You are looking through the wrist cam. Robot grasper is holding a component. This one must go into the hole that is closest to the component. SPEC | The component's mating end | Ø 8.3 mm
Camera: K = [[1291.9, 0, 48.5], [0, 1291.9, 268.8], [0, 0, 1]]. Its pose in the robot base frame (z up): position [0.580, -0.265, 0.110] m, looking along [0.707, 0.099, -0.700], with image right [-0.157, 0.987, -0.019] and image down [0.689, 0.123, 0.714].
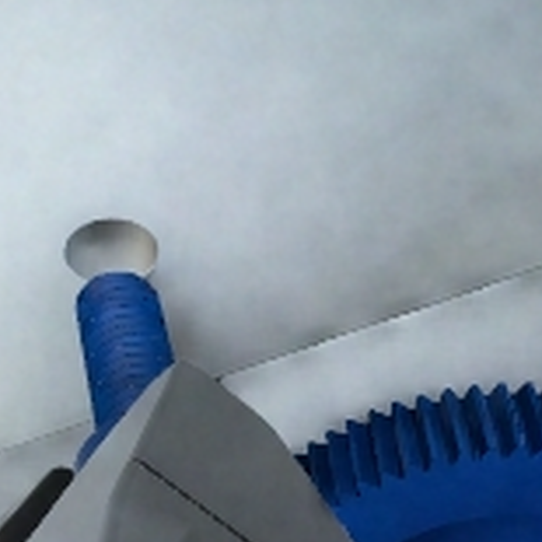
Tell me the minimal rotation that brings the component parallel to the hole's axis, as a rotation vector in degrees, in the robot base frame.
[5, 7, 0]
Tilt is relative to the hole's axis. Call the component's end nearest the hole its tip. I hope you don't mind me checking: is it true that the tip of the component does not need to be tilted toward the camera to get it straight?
No
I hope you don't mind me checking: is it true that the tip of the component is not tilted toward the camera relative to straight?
Yes
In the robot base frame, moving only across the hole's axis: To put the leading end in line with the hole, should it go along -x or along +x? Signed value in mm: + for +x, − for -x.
-3.2
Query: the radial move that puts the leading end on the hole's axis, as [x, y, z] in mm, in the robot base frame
[-3.2, -1.2, 0.0]
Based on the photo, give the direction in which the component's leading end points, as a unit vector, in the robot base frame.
[0.11, -0.09, -0.99]
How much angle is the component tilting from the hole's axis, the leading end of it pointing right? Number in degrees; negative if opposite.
-6
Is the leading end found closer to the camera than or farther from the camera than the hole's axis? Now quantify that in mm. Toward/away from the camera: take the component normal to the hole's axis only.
3.4 mm farther
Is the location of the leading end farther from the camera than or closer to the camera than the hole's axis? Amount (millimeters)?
3.4 mm farther
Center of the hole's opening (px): (111, 253)
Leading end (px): (117, 303)
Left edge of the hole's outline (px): (65, 254)
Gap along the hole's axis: 3.5 mm
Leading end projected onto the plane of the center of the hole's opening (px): (116, 277)
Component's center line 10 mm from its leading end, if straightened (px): (119, 382)
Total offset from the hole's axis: 3.4 mm
